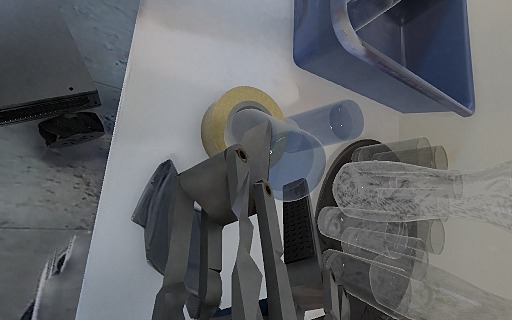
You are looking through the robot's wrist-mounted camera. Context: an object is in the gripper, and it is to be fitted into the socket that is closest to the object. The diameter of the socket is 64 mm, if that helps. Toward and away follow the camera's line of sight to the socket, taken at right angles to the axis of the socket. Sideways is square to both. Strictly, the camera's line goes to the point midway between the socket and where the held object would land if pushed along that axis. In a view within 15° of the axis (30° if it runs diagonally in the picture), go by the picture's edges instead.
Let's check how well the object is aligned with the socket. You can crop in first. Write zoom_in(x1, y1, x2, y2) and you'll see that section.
zoom_in(170, 50, 360, 240)
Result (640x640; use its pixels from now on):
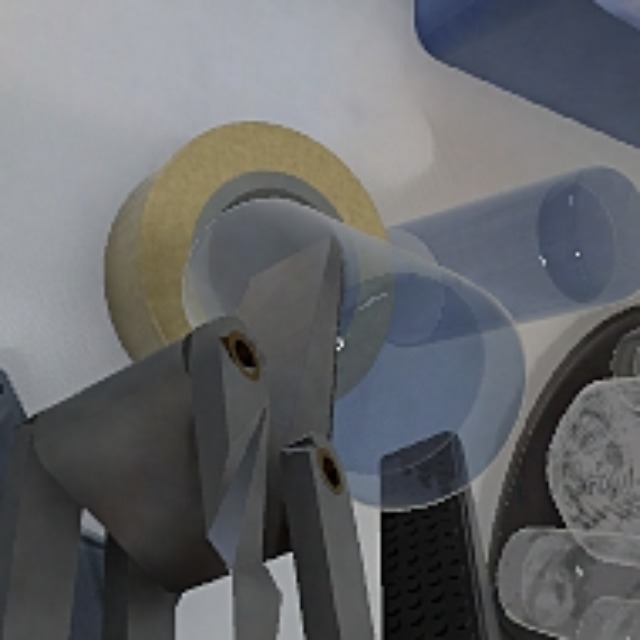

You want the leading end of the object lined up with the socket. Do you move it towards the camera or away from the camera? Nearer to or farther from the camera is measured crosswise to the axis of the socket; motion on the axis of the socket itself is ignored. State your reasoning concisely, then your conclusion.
Leading end at (268, 286), socket at (281, 268)
Gap along the axis ≈ 17.7 mm
Pushed straight in, it lands at (244, 294)
Its miss has a component of 43.2 px towards the camera
Scale that way ≈ 2.18 px/mm
Offset = 43.2 / 2.18 = 19.8 mm
Final answer: Away

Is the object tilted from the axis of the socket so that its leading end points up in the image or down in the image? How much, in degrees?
Up, 16°

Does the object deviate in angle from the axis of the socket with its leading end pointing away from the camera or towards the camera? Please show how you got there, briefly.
Leading end at (268, 286)
50 mm back along its center line: (313, 320)
If it were straight, that would be at (352, 258)
The difference has a component of 46.6 px towards the camera
At about 2.67 px/mm, that's 46.6 / 2.67 = 17.5 mm
Its tail end leans asin(17.5 / 50) = 20° that way, so its leading end points away from the camera
Final answer: Away

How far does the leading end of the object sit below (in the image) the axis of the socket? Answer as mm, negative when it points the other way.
5.0

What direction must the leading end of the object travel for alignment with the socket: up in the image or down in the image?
Up
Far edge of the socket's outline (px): (341, 246)
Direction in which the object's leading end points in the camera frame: [-0.29, -0.31, 0.91]
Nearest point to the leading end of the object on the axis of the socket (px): (305, 258)
